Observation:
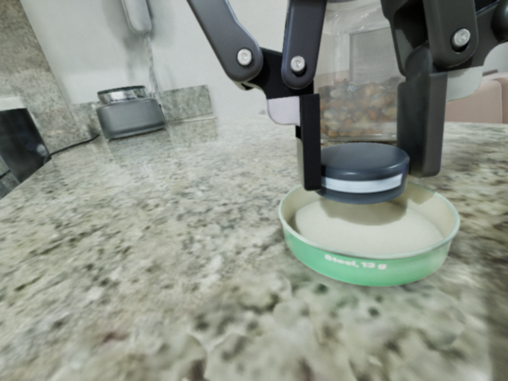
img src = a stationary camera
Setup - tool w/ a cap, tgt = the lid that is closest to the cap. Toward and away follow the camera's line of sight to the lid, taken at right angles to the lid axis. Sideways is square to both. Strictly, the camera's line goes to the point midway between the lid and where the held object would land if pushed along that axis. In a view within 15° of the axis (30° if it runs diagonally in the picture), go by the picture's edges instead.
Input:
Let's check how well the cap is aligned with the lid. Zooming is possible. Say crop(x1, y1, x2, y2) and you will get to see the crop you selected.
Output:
crop(200, 40, 490, 330)
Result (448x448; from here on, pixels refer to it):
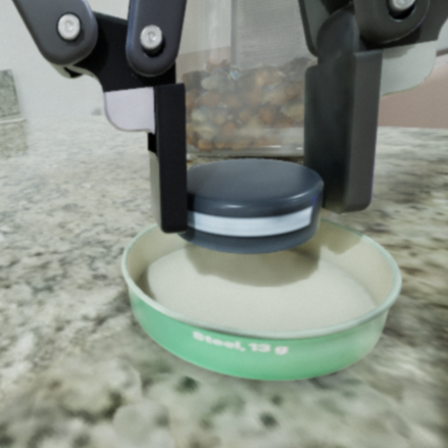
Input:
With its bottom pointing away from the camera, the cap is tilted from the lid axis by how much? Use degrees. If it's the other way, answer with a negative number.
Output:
1.1
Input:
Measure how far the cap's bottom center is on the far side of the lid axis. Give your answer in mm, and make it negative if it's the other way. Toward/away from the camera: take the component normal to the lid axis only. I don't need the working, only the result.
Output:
3.7
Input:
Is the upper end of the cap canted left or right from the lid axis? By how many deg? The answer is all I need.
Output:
0.6° right
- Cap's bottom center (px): [239, 221]
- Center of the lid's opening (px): [242, 252]
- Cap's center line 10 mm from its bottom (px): [241, 190]
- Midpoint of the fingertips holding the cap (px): [247, 217]
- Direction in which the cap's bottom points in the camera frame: [0.15, 0.89, 0.43]
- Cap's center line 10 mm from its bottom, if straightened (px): [240, 190]
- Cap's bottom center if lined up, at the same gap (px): [243, 226]
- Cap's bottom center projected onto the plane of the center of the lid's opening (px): [239, 246]
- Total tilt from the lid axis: 1.3°
